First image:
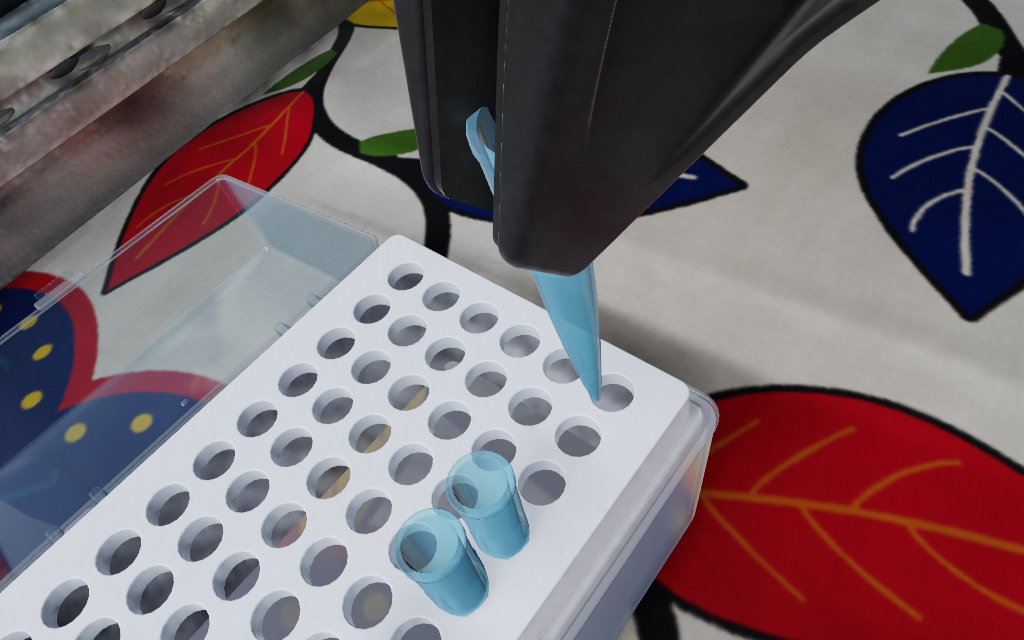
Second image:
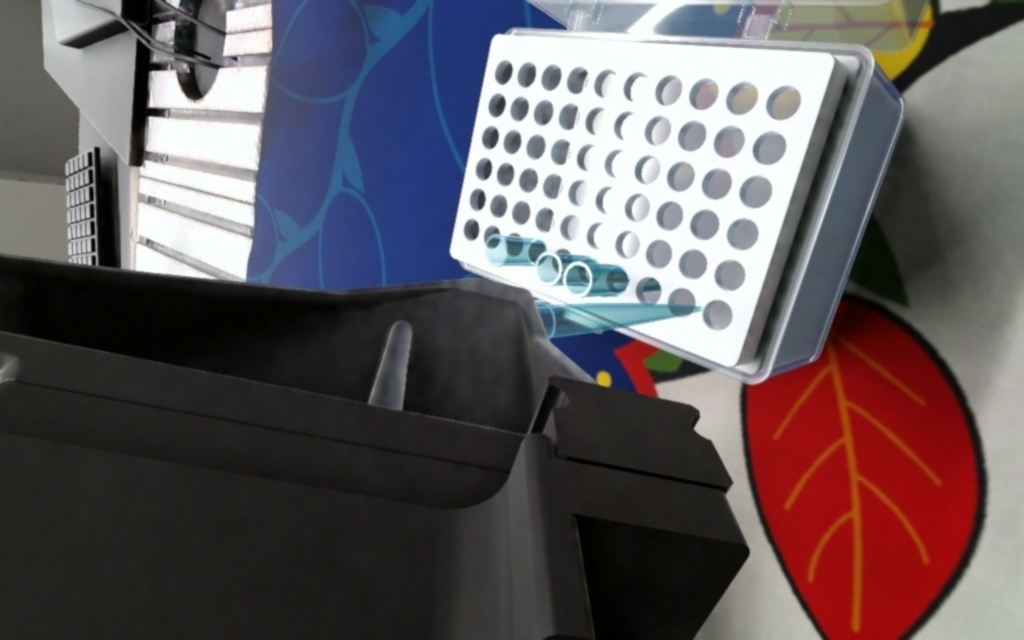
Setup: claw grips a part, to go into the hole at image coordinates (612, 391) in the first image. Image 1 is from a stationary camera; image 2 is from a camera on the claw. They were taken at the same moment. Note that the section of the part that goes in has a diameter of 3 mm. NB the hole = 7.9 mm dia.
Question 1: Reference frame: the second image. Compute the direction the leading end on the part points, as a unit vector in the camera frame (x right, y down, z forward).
[0.81, -0.06, 0.58]
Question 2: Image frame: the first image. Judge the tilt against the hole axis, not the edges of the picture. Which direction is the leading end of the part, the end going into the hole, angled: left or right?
right
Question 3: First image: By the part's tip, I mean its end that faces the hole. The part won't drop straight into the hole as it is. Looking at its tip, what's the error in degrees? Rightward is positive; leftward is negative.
+2°
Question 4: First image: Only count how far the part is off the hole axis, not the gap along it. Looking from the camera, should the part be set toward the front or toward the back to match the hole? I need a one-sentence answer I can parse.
It should be set toward the back.
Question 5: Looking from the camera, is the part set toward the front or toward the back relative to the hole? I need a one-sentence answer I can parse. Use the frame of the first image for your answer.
It is set toward the front.
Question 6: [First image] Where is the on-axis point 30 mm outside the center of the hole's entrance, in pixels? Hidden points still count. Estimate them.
(604, 283)
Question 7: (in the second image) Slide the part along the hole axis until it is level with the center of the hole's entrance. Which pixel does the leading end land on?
(705, 308)
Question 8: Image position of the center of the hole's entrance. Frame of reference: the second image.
(717, 315)
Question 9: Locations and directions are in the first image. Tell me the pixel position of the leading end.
(596, 397)
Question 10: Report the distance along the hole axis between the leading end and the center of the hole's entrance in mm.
2.6 mm
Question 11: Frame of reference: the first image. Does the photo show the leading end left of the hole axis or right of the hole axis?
Left
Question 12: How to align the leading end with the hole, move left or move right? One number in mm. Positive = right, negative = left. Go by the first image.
2.8
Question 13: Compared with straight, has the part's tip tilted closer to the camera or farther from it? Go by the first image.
Farther from the camera.
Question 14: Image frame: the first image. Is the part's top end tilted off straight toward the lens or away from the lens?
Toward the lens, 12 degrees.
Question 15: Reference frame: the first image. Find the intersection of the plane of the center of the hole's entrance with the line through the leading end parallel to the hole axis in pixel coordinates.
(597, 405)
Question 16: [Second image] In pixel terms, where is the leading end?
(700, 308)
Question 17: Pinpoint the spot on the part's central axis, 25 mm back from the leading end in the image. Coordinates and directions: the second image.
(632, 314)
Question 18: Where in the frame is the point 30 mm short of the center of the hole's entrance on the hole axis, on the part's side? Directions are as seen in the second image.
(659, 319)
